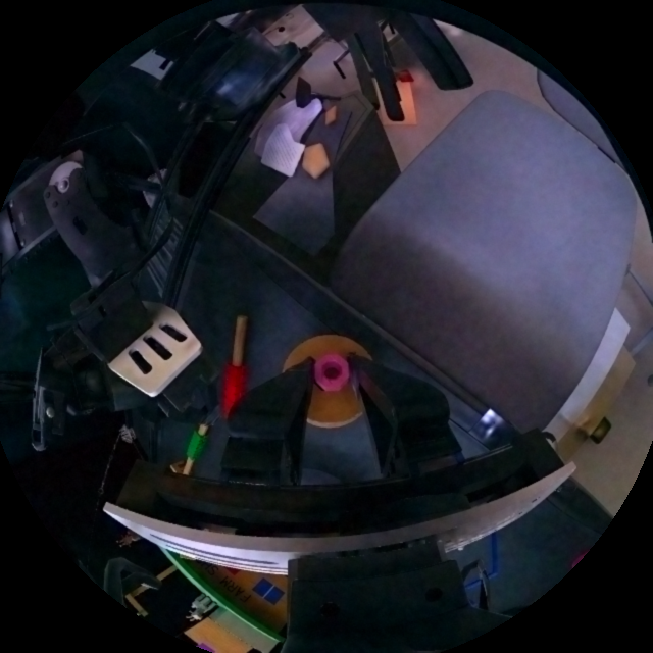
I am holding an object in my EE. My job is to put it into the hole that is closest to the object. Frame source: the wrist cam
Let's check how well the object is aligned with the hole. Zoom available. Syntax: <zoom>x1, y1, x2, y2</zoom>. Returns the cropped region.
<zoom>270, 310, 380, 420</zoom>
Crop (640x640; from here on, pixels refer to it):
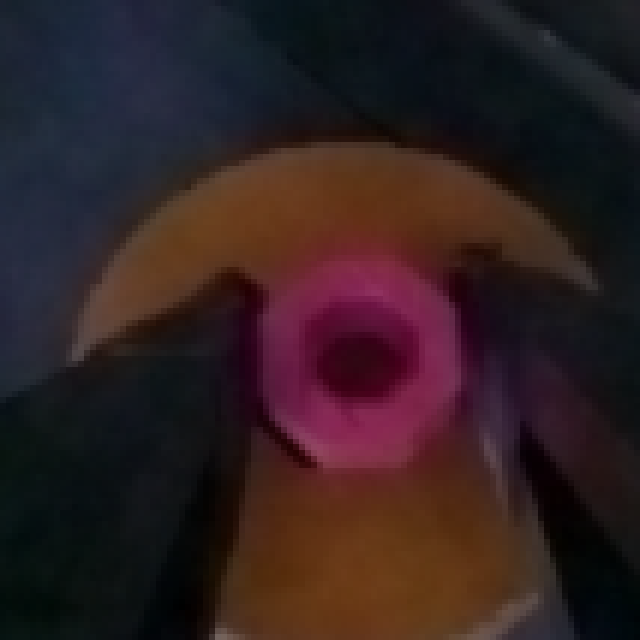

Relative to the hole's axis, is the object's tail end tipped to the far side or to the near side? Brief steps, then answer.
If it were straight, the object would be seen about 21° from end-on
It's seen about 14° from end-on
Its tail end leans 21 - 14 = 7° to the near side, so its leading end points to the far side
Answer: Near side

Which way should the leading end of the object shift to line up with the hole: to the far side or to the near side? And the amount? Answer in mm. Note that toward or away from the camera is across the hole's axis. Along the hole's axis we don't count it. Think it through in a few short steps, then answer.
Leading end at (360, 379), hole at (344, 381)
Gap along the axis ≈ 3.2 mm
Pushed straight in, it lands at (360, 389)
Its miss has a component of 8.6 px to the near side
Scale that way ≈ 8.25 px/mm
Offset = 8.6 / 8.25 = 1.0 mm
Answer: 1.0 mm to the far side
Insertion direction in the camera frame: [0.03, 0.54, 0.84]
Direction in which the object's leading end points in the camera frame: [0.02, 0.43, 0.90]
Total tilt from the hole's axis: 7°
